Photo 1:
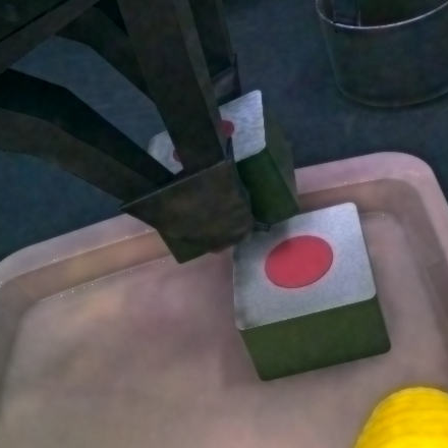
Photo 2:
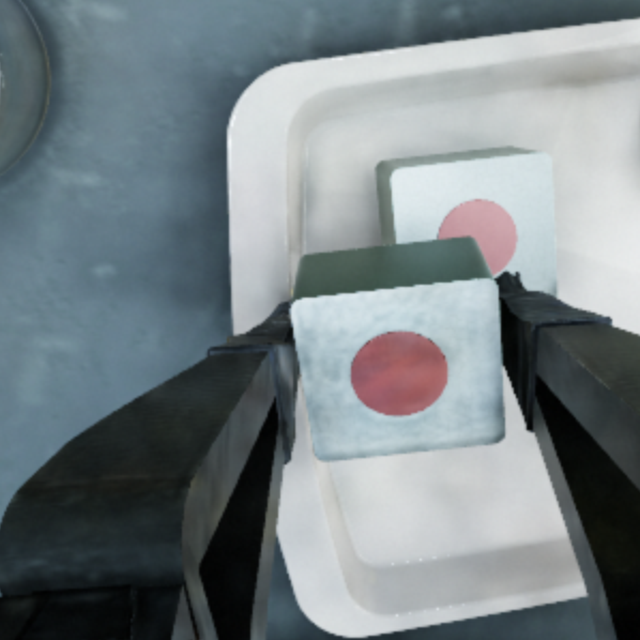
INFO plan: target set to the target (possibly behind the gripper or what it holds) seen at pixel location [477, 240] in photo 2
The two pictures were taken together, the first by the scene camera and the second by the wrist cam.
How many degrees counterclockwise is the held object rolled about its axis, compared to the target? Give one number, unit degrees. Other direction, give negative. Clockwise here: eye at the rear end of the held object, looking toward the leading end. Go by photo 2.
2
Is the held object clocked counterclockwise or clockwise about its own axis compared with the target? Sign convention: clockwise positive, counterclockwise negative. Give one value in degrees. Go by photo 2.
-2
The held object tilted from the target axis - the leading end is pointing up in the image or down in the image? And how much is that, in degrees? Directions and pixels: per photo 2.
10° up
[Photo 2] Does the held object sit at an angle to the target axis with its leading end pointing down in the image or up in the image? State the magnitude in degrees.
10° up
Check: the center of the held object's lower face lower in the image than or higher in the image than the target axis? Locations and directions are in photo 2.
lower
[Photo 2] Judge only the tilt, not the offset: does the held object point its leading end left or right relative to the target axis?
right
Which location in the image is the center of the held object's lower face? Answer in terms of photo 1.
(238, 204)
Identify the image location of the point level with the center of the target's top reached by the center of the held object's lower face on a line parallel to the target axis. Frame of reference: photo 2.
(390, 312)
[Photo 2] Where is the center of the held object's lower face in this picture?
(394, 320)
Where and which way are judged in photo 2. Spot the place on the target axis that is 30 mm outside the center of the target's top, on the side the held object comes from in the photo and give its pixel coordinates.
(526, 272)
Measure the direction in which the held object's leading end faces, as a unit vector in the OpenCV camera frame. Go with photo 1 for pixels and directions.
[0.42, 0.79, 0.44]
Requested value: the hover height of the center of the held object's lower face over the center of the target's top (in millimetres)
6.0
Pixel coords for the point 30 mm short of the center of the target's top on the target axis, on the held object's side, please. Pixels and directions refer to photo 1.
(267, 173)
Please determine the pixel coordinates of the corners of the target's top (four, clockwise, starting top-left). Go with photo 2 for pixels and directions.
(389, 168), (554, 150), (560, 307), (403, 328)
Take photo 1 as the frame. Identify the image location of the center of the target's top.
(298, 260)
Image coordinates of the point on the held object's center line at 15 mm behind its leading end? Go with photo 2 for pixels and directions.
(399, 356)
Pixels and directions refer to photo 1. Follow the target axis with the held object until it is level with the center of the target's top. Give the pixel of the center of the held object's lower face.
(244, 219)
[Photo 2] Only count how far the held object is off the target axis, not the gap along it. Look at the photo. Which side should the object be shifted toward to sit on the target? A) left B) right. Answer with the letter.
B
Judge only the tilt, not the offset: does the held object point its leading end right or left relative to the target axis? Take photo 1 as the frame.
right
